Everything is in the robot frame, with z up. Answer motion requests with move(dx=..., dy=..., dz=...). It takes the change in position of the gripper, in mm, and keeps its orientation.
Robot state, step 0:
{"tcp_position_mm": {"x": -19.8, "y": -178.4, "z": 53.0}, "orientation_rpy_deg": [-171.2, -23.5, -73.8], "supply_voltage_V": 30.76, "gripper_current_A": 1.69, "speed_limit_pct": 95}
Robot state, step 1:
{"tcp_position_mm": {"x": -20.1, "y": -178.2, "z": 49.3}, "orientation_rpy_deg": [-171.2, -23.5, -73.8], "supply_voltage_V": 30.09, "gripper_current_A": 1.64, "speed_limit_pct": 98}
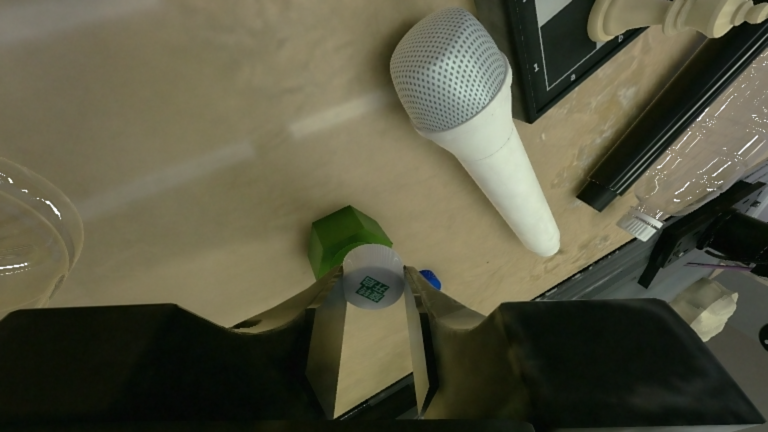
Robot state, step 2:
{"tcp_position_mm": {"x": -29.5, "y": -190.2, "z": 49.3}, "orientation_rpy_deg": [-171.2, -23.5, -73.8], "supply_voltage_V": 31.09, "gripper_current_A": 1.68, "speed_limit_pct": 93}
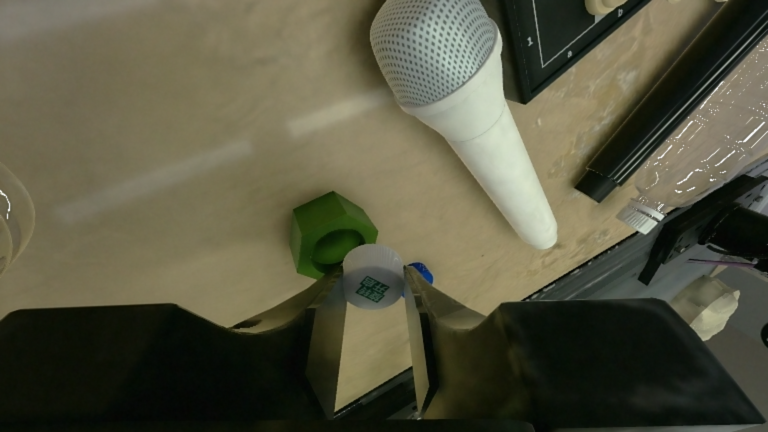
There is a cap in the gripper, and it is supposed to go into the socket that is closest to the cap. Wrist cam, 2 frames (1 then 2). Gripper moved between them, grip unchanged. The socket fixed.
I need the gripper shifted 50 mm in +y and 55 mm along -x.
move(dx=-55.0, dy=50.0, dz=0.0)

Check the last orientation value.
[-171.2, -23.5, -73.8]

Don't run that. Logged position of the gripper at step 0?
{"x": -19.8, "y": -178.4, "z": 53.0}
